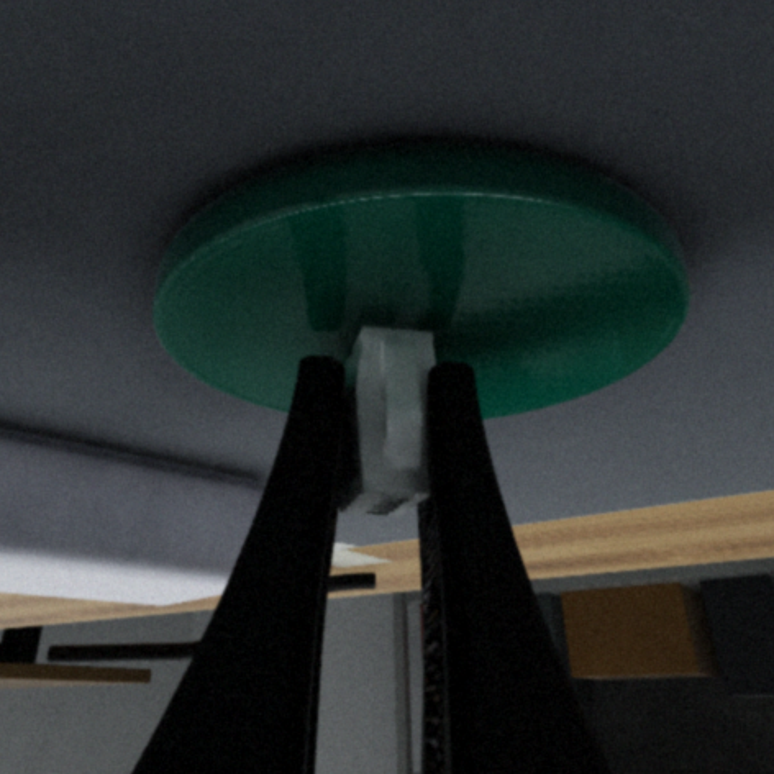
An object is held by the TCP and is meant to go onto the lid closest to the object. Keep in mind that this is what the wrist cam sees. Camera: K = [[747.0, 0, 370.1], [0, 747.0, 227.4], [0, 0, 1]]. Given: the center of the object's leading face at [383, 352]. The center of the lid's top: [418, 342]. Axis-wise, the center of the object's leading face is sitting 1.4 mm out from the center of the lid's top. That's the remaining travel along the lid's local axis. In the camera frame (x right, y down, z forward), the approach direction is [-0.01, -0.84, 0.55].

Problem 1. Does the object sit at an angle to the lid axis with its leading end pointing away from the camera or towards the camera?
Towards
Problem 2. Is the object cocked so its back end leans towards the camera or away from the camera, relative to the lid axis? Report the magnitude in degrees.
5° away
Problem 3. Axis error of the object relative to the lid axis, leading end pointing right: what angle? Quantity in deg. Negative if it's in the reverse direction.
0
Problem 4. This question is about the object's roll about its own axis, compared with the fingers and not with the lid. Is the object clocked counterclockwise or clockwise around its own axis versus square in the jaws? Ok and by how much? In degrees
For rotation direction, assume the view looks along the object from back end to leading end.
9° clockwise
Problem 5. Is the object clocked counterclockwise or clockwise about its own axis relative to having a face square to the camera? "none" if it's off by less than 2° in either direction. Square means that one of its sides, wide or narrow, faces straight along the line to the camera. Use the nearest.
Clockwise
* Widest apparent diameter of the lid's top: 539 px
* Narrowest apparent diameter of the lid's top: 234 px
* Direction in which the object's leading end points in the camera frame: [-0.01, -0.88, 0.48]
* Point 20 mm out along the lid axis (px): [423, 463]
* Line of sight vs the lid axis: 66°
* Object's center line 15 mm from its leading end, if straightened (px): [385, 441]
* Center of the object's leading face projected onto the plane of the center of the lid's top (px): [383, 344]
